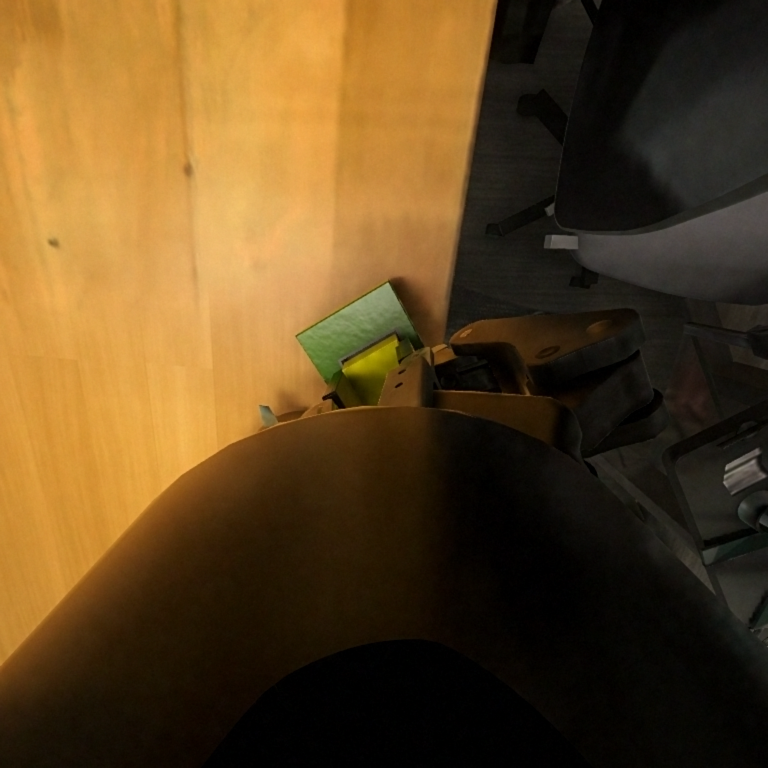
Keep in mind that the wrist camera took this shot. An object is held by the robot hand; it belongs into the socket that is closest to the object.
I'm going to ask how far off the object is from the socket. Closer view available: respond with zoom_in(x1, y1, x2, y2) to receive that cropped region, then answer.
zoom_in(310, 290, 450, 430)
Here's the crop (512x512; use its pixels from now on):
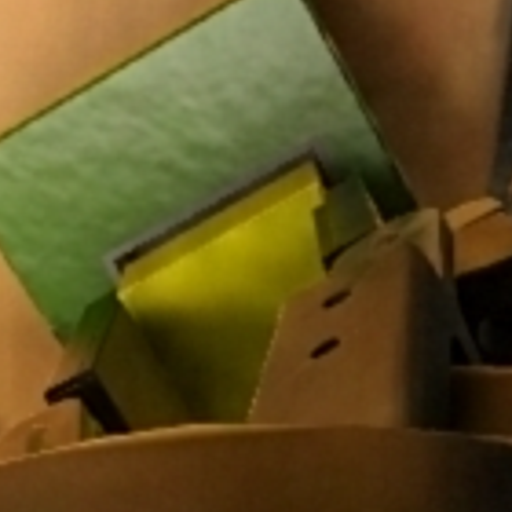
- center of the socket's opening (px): (258, 297)
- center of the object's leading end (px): (259, 295)
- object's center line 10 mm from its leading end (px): (260, 318)
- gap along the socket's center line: 1.2 mm
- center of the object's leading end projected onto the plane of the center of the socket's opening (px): (259, 293)
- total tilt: 2 deg
